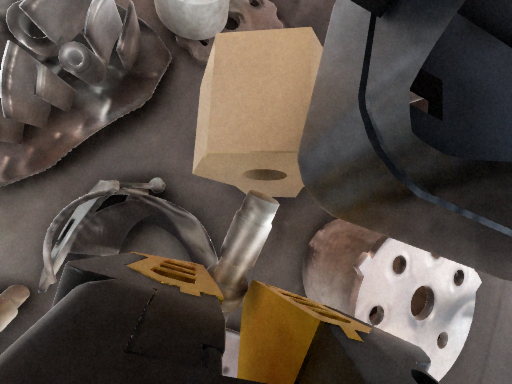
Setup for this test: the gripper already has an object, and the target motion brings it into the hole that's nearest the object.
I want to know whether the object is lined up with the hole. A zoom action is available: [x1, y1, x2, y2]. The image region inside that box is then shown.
[120, 130, 370, 380]
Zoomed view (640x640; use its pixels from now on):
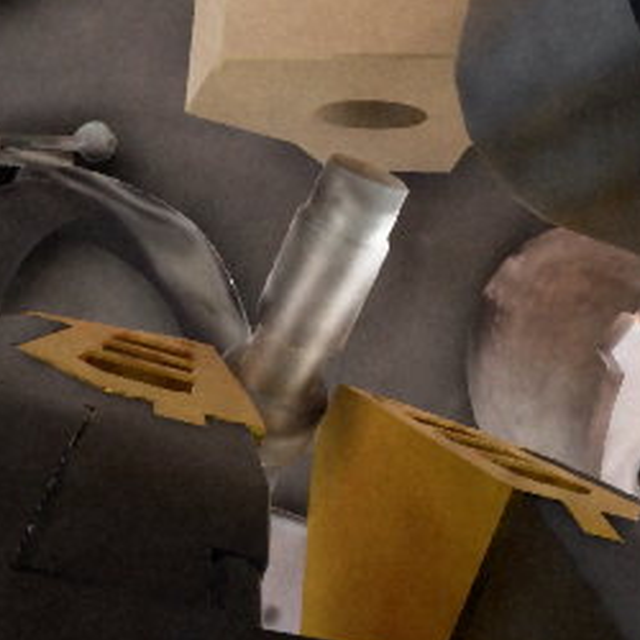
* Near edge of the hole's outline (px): (370, 100)
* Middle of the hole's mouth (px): (370, 116)
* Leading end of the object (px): (369, 170)
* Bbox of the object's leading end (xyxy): [329, 151, 409, 190]
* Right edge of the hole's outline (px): (428, 118)
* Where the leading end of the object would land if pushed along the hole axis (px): (371, 113)

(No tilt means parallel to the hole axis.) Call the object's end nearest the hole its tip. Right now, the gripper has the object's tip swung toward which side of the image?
Right

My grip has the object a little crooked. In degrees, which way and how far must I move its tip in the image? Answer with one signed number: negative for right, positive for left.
22°
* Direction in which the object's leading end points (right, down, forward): [0.40, -0.90, -0.16]

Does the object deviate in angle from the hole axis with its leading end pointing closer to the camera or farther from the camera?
Closer
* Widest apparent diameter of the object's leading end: 88 px
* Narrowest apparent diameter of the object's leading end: 14 px
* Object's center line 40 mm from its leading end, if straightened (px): (359, 437)
